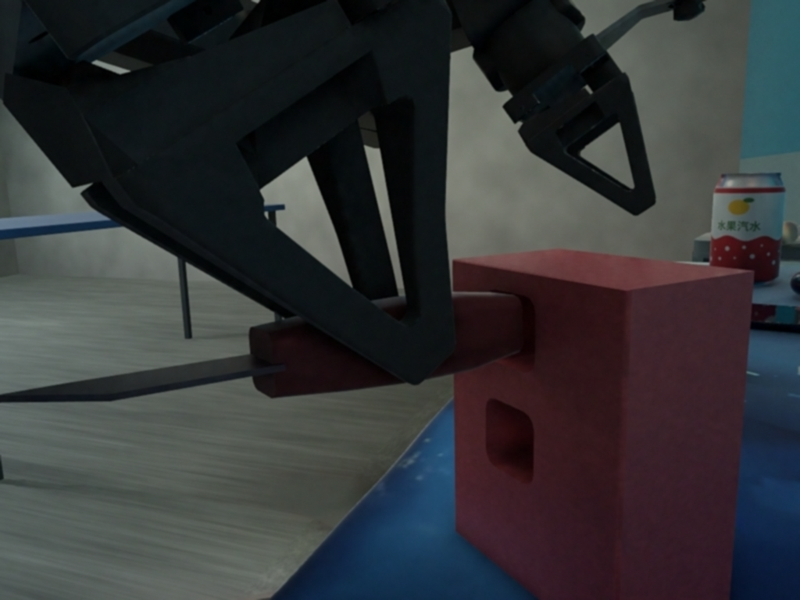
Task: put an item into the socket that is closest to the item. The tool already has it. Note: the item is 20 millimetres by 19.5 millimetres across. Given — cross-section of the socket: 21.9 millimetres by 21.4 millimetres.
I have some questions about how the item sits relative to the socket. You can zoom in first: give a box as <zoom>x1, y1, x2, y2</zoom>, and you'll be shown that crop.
<zoom>270, 130, 710, 570</zoom>
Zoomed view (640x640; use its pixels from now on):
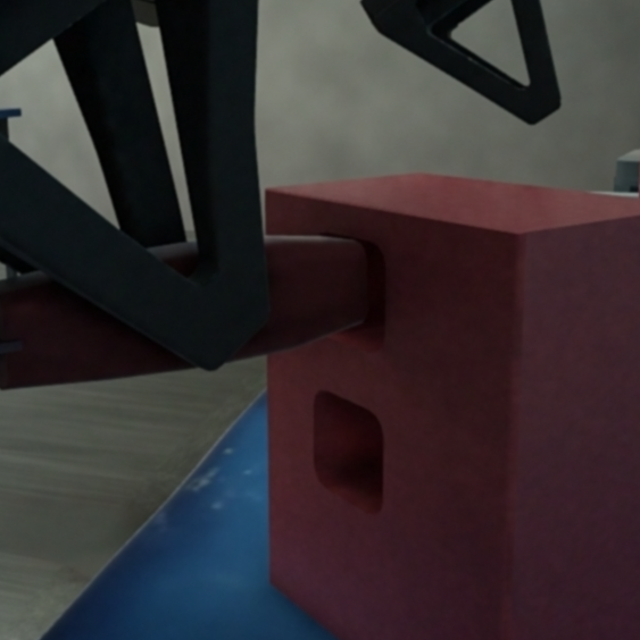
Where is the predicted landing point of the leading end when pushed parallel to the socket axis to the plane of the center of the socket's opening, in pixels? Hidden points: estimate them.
(350, 277)
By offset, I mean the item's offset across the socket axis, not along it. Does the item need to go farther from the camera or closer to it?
Farther from the camera, by 2 mm.
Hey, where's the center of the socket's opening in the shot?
(347, 291)
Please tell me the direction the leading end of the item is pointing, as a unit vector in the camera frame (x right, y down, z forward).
[0.85, -0.11, 0.52]
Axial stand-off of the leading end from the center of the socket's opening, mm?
3 mm
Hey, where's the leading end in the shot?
(338, 279)
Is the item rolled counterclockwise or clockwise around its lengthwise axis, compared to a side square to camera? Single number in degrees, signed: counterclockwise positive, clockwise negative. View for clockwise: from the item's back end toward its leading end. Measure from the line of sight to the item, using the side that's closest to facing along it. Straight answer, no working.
-12
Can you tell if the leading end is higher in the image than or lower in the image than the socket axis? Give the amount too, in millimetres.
Higher, 3 mm
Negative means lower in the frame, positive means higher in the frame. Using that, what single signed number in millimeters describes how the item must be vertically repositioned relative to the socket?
-3 mm
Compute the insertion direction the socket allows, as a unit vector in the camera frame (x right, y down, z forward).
[0.87, -0.11, 0.47]
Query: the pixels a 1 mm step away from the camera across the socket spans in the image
3.2
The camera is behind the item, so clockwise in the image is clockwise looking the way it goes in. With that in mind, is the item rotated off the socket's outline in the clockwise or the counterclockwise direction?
It's rotated off in the counterclockwise direction.
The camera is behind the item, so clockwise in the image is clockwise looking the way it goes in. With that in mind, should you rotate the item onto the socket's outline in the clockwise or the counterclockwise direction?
Rotate it in the clockwise direction.
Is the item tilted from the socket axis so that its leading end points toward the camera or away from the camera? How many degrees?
Away, 3°
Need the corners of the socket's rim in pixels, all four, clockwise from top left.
(313, 228), (386, 244), (384, 358), (313, 331)
